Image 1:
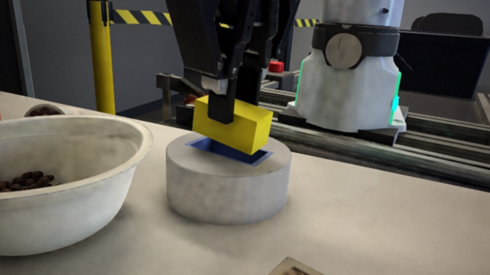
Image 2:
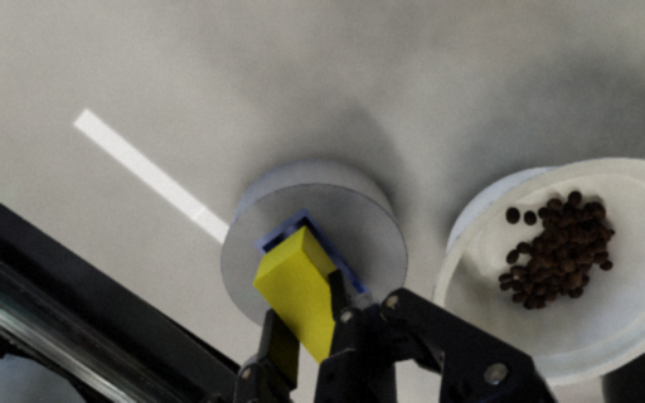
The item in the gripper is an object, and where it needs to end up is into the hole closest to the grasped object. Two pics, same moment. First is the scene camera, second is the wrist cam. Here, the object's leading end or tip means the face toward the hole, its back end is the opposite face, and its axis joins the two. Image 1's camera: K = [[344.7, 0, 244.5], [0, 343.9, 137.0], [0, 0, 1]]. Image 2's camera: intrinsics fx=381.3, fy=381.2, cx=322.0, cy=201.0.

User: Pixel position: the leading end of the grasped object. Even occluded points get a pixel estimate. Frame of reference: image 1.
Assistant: (230, 137)
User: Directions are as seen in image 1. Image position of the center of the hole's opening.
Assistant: (229, 148)
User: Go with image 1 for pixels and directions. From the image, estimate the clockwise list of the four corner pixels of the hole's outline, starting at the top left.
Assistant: (189, 144), (211, 135), (270, 152), (250, 164)
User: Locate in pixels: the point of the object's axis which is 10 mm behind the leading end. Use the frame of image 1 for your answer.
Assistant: (231, 126)
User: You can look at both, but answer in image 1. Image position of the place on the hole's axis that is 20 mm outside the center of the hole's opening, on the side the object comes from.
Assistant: (230, 126)
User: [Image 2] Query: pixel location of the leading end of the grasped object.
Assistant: (314, 281)
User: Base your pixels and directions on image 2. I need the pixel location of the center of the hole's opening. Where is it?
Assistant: (315, 270)
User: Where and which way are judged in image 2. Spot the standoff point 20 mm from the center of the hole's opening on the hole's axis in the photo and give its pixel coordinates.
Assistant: (315, 292)
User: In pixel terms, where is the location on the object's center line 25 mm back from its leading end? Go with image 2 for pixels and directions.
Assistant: (314, 308)
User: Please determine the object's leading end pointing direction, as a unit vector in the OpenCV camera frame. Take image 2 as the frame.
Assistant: [-0.01, -0.31, 0.95]
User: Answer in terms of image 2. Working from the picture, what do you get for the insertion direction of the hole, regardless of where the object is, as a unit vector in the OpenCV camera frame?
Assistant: [-0.03, -0.42, 0.91]
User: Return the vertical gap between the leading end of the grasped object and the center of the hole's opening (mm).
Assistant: 10.4 mm
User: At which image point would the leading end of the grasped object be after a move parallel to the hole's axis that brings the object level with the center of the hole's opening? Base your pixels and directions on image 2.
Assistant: (314, 270)
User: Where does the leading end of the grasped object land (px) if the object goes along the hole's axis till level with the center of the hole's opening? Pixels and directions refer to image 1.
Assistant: (229, 148)
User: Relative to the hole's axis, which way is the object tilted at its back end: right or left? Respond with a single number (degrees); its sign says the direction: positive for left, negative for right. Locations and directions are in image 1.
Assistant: -4
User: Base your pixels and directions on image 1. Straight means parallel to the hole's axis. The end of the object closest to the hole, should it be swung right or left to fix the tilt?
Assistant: It should be swung right.
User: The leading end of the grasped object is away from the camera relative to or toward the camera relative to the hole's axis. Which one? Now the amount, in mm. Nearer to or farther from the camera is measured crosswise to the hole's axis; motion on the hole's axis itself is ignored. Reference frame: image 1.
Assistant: away, 0.2 mm
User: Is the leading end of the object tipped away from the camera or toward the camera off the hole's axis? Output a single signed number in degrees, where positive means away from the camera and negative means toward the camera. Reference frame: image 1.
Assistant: 6
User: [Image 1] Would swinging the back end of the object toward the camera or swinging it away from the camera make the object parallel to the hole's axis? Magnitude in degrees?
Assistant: away, 6°
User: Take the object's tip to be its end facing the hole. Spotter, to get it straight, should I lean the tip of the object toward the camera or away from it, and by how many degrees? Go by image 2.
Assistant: Toward the camera, 7°
